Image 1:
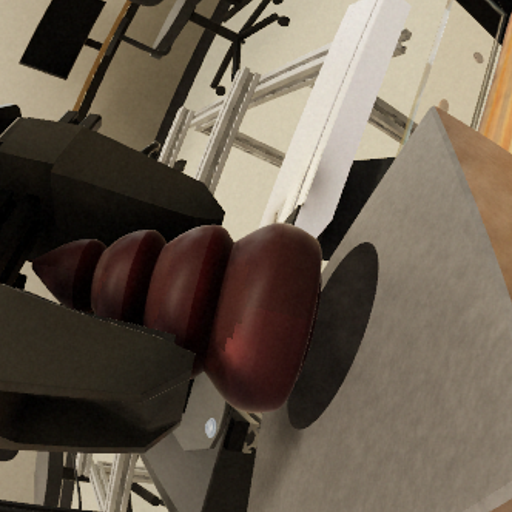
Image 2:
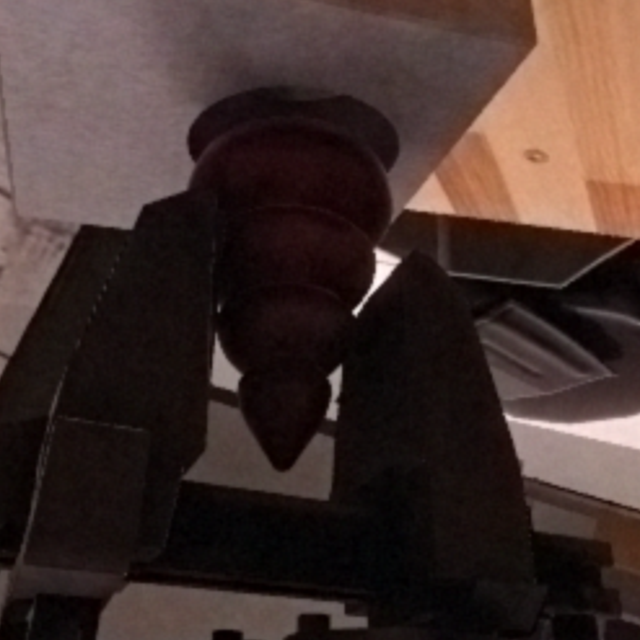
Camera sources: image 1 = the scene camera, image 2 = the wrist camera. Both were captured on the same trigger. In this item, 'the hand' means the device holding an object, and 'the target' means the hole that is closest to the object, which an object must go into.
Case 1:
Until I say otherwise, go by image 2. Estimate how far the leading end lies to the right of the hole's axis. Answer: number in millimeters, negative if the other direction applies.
0
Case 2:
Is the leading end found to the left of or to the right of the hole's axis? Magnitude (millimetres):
0 mm
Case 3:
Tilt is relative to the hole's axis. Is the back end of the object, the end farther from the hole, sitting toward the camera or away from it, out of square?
Toward the camera
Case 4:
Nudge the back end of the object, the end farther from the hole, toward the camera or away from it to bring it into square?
Away from it
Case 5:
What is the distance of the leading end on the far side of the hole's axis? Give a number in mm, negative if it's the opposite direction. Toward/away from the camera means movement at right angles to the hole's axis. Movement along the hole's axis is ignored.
0
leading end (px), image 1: [304, 326]
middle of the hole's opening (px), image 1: [327, 333]
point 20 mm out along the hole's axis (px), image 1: [226, 293]
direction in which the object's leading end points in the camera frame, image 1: [0.95, 0.22, 0.24]
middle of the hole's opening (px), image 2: [294, 151]
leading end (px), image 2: [291, 173]
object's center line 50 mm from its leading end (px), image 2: [282, 452]
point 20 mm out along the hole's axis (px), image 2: [292, 253]
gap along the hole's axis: 5 mm
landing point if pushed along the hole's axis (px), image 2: [291, 150]
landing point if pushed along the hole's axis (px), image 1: [327, 335]
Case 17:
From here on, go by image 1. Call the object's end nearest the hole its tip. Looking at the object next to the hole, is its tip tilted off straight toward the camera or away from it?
Its tip is tilted off toward the camera.
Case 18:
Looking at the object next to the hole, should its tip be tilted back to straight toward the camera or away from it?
Its tip should be tilted back away from the camera.
